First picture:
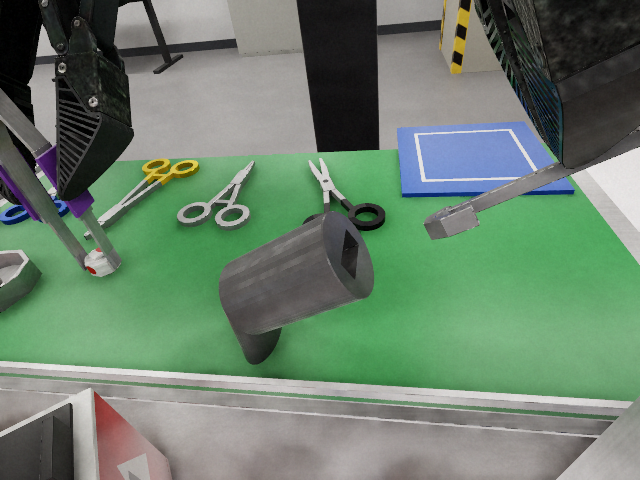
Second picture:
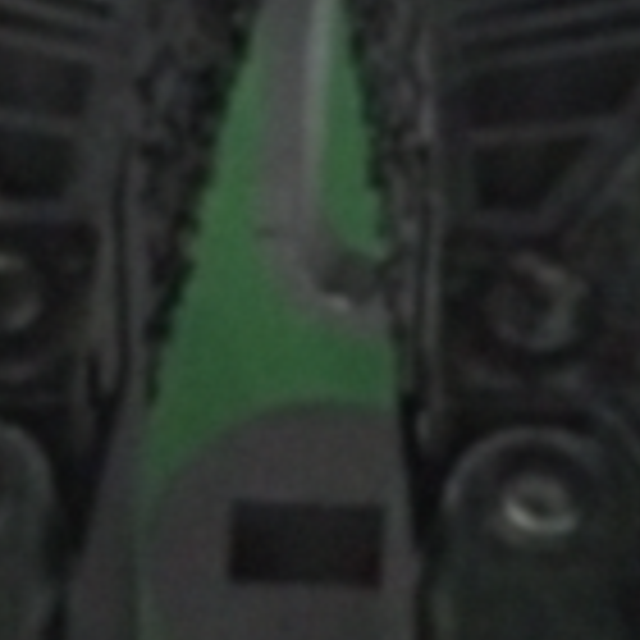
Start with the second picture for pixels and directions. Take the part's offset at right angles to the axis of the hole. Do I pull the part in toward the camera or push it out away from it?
Pull it in toward the camera, 3.6 mm.

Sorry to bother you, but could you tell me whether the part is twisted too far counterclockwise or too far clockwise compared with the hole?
Clockwise

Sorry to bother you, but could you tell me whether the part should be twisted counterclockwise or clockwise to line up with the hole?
Counterclockwise

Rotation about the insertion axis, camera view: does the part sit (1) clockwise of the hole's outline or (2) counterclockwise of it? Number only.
1

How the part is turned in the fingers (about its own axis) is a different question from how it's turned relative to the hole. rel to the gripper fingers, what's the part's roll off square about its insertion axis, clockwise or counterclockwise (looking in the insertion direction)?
clockwise

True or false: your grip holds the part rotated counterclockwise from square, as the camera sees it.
False

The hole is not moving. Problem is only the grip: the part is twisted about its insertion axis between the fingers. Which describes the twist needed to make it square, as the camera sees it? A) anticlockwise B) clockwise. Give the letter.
A
